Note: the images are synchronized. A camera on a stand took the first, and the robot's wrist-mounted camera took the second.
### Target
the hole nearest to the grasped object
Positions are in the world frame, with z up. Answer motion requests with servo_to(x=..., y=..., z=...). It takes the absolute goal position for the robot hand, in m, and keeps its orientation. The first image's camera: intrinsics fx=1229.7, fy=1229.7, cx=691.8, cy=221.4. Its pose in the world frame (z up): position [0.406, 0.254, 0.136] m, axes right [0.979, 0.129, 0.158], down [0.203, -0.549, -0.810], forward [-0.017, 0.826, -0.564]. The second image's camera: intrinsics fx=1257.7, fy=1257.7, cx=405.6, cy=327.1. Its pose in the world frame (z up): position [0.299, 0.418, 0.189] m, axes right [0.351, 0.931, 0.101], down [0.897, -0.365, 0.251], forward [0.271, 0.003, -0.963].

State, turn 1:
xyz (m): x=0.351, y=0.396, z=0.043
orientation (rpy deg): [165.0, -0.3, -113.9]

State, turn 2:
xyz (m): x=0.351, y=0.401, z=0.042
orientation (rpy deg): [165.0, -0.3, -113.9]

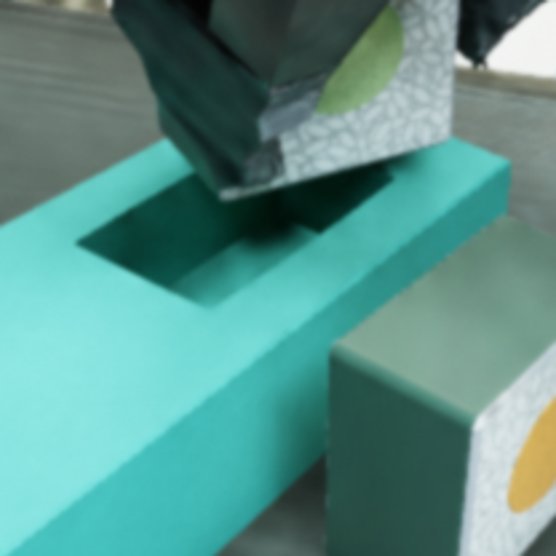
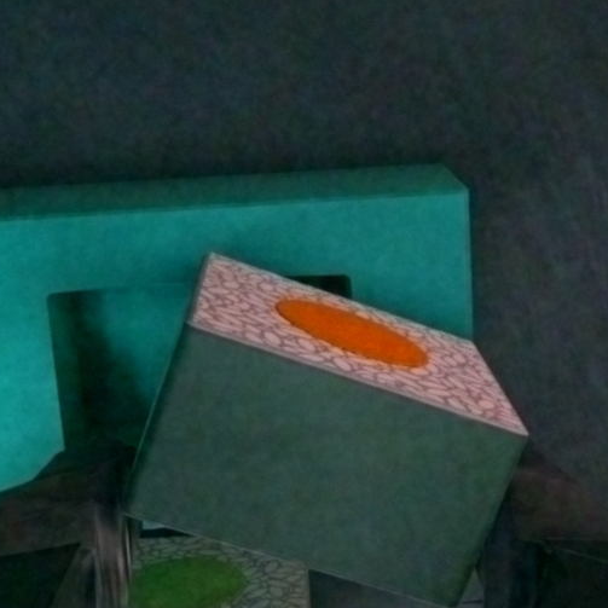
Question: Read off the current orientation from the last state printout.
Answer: [165.0, -0.3, -113.9]

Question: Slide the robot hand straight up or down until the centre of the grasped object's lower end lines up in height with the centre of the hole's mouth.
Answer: servo_to(x=0.351, y=0.401, z=0.037)

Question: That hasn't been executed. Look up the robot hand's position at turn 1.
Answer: x=0.351, y=0.396, z=0.043

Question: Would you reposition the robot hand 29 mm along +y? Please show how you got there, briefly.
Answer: Now at x=0.351, y=0.401, z=0.042
Move by x=0.000, y=0.029, z=0.000
x: 0.351 + 0.000 = 0.351
y: 0.401 + 0.029 = 0.430
z: 0.042 + 0.000 = 0.042
Answer: servo_to(x=0.351, y=0.430, z=0.042)
